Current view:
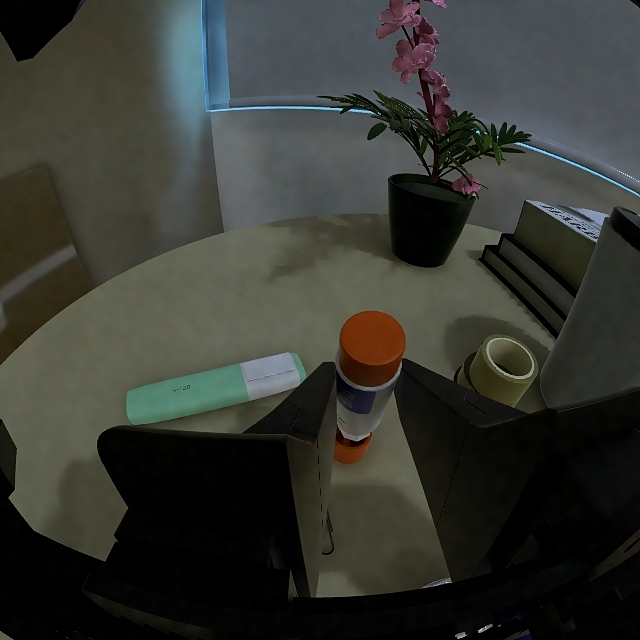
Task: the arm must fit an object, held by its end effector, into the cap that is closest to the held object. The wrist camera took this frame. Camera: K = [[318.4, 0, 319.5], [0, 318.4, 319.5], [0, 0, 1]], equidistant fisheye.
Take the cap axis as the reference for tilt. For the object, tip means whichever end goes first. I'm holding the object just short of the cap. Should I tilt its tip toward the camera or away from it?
Toward the camera.
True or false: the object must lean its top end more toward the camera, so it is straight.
False
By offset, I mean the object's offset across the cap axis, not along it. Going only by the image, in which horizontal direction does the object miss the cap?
Rightward
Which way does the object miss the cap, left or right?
right
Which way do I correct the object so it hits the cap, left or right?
left
